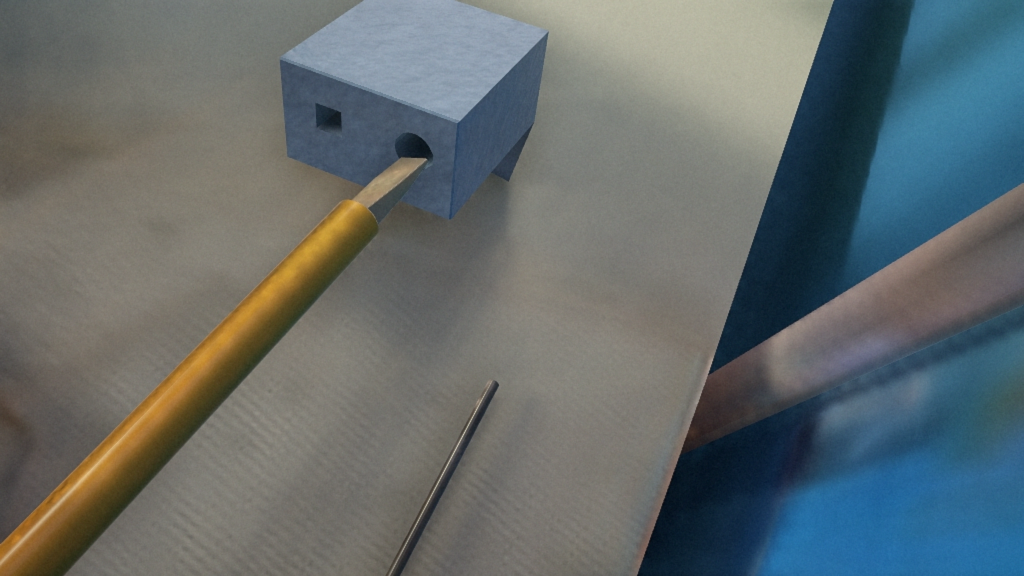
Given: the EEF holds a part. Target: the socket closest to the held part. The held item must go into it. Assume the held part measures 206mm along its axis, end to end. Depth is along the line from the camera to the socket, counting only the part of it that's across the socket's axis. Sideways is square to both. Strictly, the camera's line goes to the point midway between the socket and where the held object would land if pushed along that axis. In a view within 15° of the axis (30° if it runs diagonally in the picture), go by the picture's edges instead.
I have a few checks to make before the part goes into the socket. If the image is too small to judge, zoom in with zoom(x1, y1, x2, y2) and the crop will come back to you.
zoom(320, 120, 480, 280)
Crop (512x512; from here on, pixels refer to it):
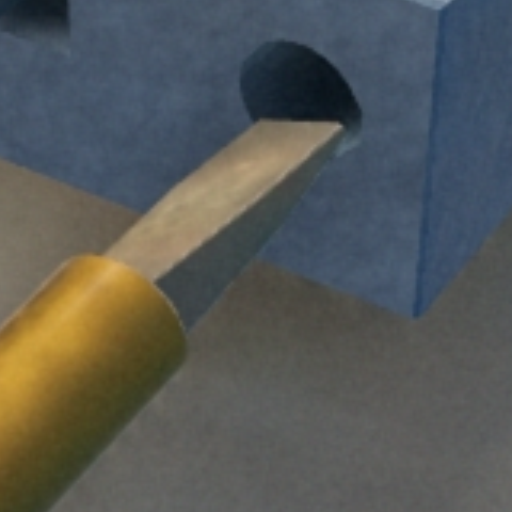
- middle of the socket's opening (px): [301, 103]
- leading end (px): [302, 127]
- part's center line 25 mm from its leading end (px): [17, 449]
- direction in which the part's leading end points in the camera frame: [0.46, -0.68, 0.56]
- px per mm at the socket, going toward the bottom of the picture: 19.0
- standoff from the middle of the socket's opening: 4.9 mm
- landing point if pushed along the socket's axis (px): [348, 81]
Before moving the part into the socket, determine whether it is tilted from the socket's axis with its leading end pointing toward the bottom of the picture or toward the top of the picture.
up
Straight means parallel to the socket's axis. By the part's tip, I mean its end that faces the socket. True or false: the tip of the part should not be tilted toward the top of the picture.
True
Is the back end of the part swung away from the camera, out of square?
Yes
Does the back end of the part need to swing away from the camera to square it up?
No
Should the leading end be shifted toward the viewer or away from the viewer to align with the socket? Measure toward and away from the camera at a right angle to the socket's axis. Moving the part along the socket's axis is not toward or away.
away
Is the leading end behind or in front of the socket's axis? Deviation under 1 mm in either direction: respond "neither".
in front
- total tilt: 9.4°
